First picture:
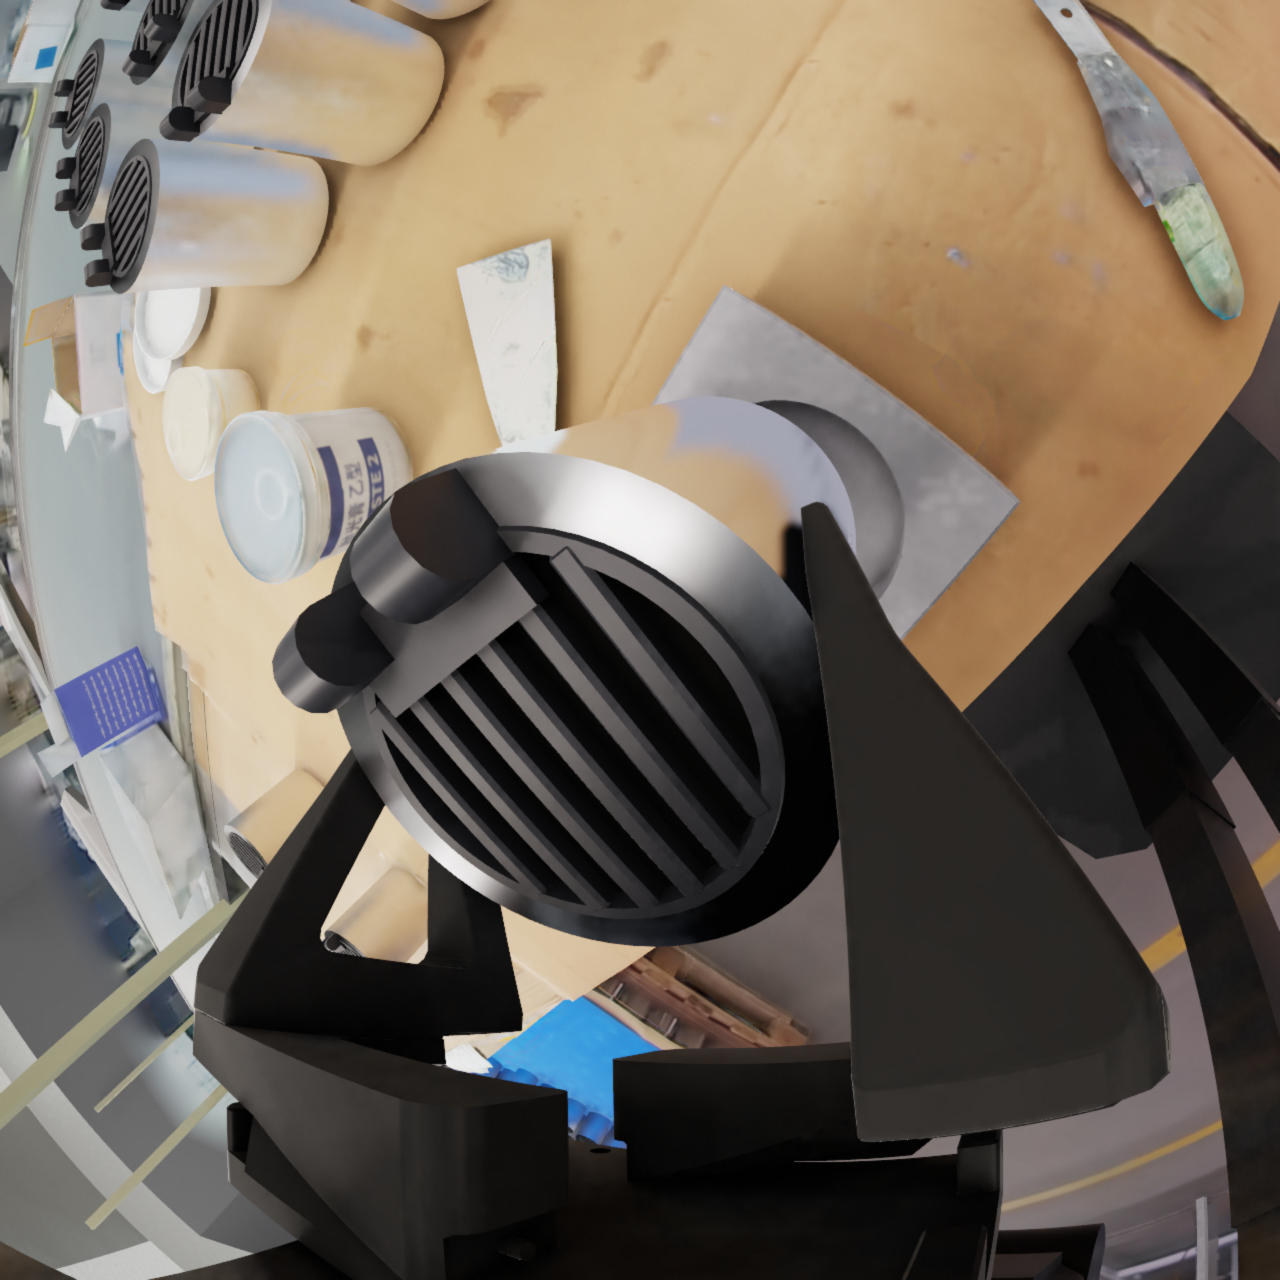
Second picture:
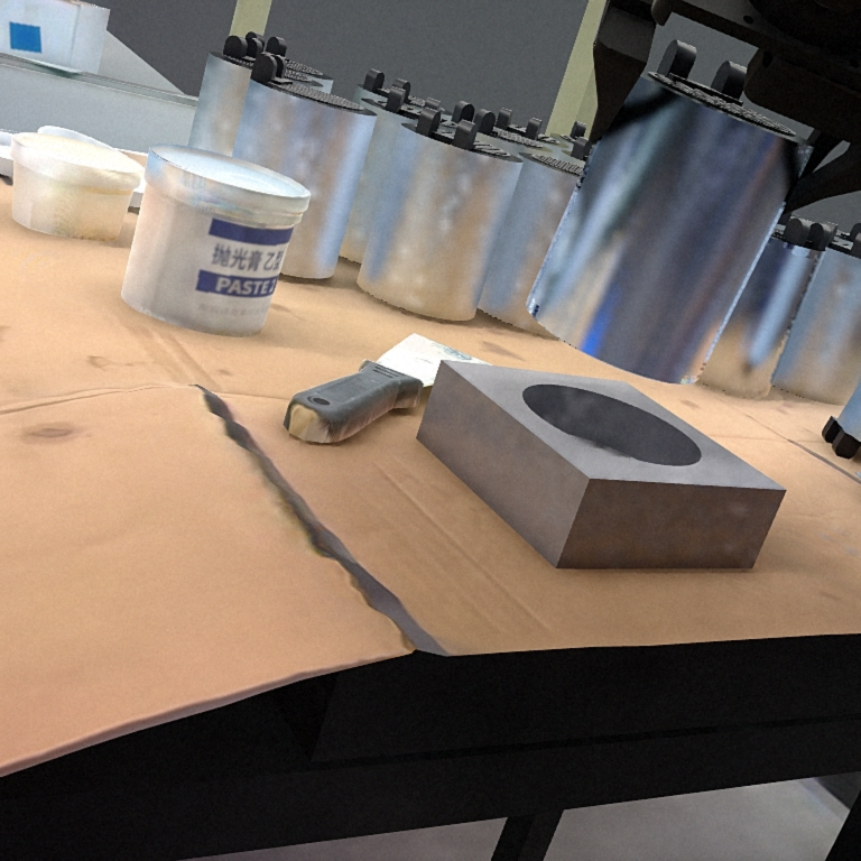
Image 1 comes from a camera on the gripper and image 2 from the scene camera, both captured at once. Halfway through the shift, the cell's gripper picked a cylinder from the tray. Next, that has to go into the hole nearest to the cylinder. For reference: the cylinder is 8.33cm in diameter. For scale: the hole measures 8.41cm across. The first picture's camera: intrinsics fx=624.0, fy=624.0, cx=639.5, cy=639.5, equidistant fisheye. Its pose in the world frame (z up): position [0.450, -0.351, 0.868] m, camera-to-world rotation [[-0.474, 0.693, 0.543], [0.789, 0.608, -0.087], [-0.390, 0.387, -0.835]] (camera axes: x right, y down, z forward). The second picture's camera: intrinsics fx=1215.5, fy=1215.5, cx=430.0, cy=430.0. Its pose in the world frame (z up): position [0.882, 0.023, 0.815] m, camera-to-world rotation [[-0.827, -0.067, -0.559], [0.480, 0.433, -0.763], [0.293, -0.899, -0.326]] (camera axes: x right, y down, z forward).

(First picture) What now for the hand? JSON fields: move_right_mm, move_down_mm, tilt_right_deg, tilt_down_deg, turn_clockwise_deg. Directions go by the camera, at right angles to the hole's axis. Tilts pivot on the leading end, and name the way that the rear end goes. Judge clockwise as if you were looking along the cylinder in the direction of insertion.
{"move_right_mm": 13.8, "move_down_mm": 1.8, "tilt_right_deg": -5, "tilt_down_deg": -1, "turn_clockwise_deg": 0}
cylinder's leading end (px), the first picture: [711, 540]
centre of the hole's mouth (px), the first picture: [779, 525]
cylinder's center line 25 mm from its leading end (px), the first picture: [690, 567]
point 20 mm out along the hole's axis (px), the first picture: [767, 539]
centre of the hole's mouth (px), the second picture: [611, 423]
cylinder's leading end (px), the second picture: [612, 338]
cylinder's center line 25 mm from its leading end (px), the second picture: [635, 287]
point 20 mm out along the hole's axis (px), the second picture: [627, 382]
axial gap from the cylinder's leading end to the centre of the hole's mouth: 35.1 mm
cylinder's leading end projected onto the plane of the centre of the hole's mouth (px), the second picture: [585, 410]
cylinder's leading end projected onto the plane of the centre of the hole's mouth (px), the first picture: [740, 515]

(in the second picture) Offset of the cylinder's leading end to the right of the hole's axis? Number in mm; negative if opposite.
-12.8

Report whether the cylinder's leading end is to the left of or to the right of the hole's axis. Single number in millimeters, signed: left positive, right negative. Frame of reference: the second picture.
12.8
